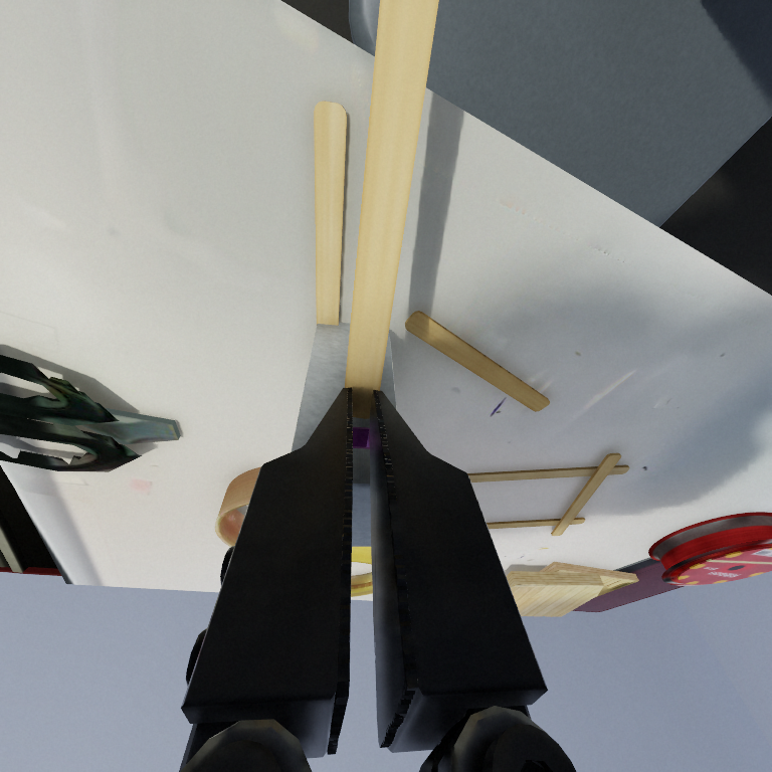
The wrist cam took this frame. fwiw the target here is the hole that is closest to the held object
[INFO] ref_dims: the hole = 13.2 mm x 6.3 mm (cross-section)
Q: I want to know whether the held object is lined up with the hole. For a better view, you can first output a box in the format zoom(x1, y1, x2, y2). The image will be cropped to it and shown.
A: zoom(260, 300, 470, 510)
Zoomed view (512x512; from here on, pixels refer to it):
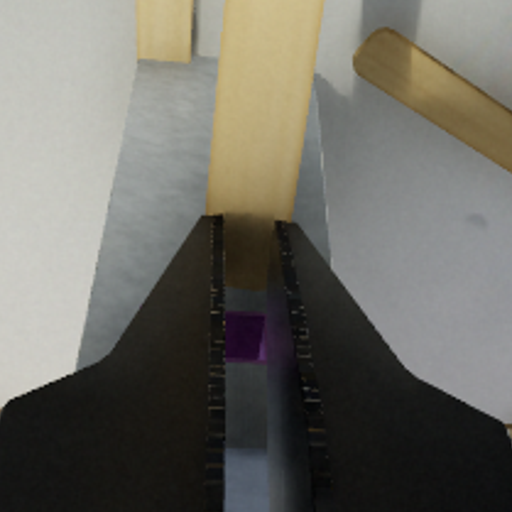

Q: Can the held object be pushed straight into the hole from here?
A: No. Tilt the held object's back end 14 degrees towards the camera, pivoting on its leading end. Roll it 7 degrees counterclockwise, as seen from its back end. Shift the held object 3.1 mm left. Then slide it straight in.

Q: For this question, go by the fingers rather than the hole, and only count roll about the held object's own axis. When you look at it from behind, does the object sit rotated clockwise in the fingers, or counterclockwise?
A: clockwise

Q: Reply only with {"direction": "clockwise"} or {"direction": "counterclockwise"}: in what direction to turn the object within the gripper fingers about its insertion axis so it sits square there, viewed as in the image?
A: {"direction": "counterclockwise"}

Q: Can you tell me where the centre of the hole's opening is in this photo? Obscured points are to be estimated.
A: x=207, y=334

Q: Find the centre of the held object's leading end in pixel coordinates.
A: x=240, y=284

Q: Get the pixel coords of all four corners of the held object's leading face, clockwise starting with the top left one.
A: x=203, y=274, x=278, y=285, x=277, y=294, x=201, y=283

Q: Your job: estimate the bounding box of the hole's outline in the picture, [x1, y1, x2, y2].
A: [144, 310, 265, 359]

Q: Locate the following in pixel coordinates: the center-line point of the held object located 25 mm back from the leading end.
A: x=268, y=56

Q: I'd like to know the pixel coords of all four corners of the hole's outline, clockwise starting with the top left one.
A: x=150, y=310, x=265, y=316, x=265, y=359, x=144, y=354

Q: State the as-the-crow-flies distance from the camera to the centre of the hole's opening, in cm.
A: 9.2 cm

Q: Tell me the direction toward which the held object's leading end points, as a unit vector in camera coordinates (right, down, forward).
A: [-0.14, 0.87, 0.47]

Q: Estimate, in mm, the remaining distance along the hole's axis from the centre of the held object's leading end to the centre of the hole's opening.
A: 9.2 mm

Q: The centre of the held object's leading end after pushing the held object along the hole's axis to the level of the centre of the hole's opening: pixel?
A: x=233, y=338

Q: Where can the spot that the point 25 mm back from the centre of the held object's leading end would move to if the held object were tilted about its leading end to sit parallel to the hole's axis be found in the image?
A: x=264, y=85
